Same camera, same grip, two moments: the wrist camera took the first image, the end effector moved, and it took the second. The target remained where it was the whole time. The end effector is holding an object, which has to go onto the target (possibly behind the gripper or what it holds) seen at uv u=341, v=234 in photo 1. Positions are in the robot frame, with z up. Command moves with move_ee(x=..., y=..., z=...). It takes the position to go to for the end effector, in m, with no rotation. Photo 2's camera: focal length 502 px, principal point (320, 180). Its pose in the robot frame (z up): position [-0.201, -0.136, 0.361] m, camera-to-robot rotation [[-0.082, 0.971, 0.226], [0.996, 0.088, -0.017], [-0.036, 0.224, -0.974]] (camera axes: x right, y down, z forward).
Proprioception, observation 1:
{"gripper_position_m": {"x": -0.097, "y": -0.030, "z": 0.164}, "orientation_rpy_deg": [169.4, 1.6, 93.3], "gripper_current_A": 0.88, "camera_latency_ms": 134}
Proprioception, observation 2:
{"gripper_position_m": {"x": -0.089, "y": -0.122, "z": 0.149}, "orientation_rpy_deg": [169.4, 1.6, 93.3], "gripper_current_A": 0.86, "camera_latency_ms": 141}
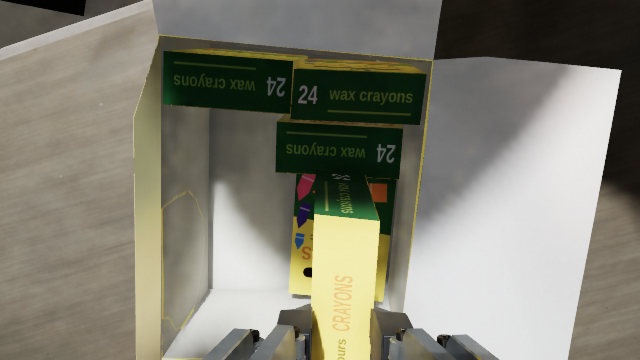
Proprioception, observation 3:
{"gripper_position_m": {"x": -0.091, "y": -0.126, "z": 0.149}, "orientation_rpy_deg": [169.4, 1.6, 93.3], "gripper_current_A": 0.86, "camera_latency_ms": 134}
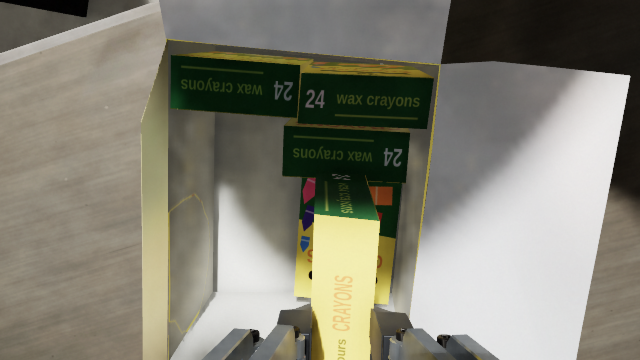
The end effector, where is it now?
{"x": -0.091, "y": -0.126, "z": 0.149}
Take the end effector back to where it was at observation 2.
move_ee(x=-0.089, y=-0.122, z=0.149)
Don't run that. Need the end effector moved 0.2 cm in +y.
move_ee(x=-0.091, y=-0.124, z=0.149)
